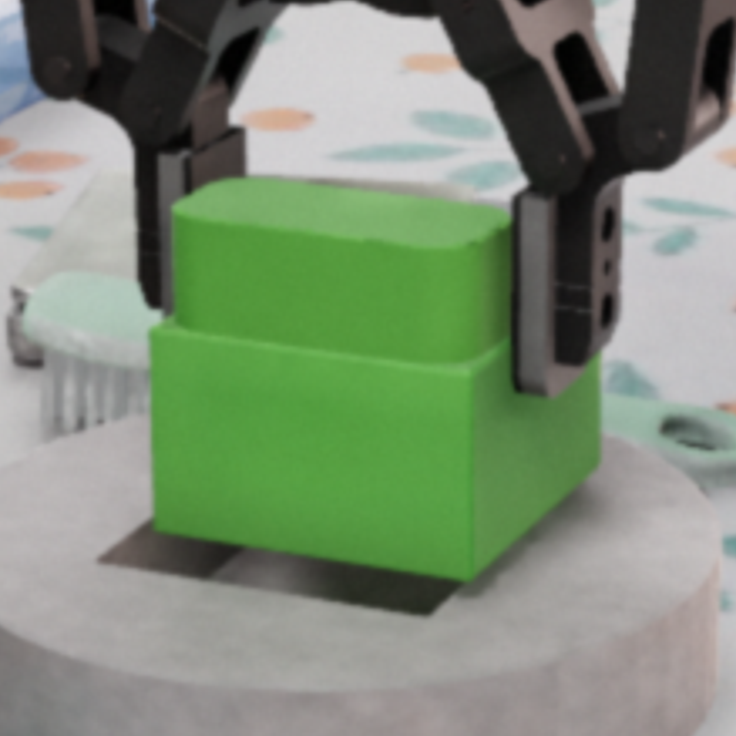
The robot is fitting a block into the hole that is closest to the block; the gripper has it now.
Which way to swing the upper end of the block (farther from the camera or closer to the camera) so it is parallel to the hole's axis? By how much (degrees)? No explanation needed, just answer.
closer, 1°
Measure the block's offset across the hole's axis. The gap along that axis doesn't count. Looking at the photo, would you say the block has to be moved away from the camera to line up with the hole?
No
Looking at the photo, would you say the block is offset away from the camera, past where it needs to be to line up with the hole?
Yes
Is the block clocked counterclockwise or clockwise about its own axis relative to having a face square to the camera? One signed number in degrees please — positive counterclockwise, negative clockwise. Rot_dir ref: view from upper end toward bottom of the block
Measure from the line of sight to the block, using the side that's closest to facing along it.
-25
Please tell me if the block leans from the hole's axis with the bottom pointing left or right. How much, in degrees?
0°
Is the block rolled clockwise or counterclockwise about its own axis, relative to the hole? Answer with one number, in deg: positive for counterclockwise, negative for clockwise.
-1
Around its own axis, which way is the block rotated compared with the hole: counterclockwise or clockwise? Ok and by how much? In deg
clockwise, 1°
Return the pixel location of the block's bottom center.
(382, 498)
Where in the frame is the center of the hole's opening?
(334, 524)
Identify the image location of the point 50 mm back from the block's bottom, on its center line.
(381, 238)
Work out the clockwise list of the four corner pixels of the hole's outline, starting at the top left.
(92, 562), (251, 441), (562, 488), (428, 617)
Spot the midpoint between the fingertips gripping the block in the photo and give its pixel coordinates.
(376, 348)
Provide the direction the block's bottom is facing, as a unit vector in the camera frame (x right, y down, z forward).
[-0.02, 0.96, 0.27]
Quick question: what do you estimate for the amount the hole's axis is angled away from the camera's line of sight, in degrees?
68°
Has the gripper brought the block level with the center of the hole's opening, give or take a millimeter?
no
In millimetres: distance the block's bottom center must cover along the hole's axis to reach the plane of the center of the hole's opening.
3.4 mm
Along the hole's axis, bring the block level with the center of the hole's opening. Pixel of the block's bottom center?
(382, 515)
